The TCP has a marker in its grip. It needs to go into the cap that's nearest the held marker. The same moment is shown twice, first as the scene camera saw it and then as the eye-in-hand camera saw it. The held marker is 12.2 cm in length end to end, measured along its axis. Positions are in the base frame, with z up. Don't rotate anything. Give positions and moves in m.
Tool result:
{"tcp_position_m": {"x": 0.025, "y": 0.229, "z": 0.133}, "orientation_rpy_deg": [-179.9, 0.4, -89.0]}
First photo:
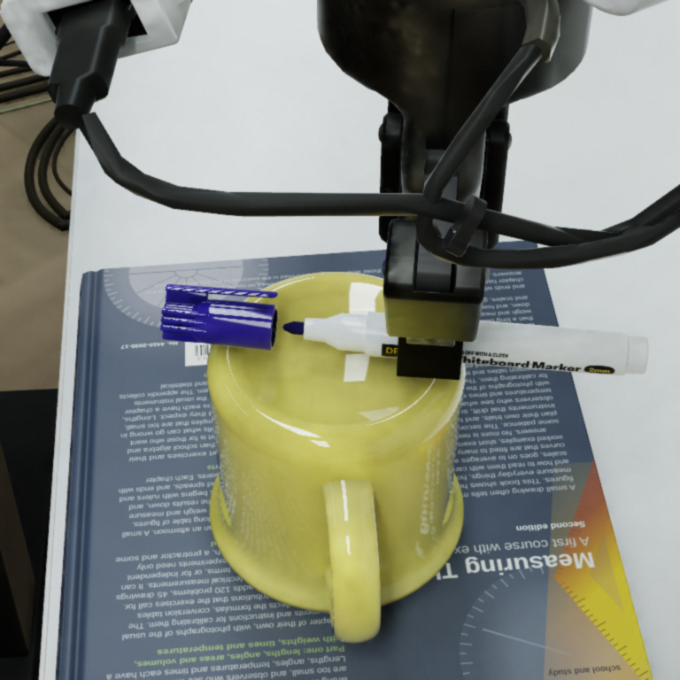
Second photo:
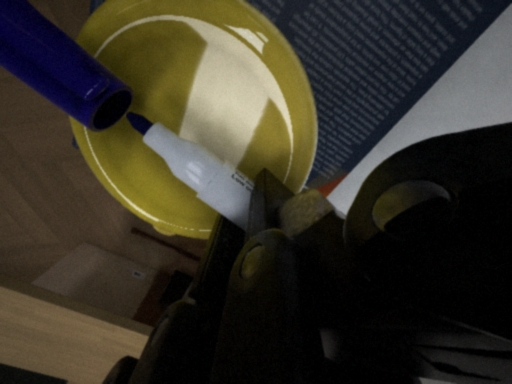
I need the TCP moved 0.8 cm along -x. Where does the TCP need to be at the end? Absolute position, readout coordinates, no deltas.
{"x": 0.017, "y": 0.229, "z": 0.133}
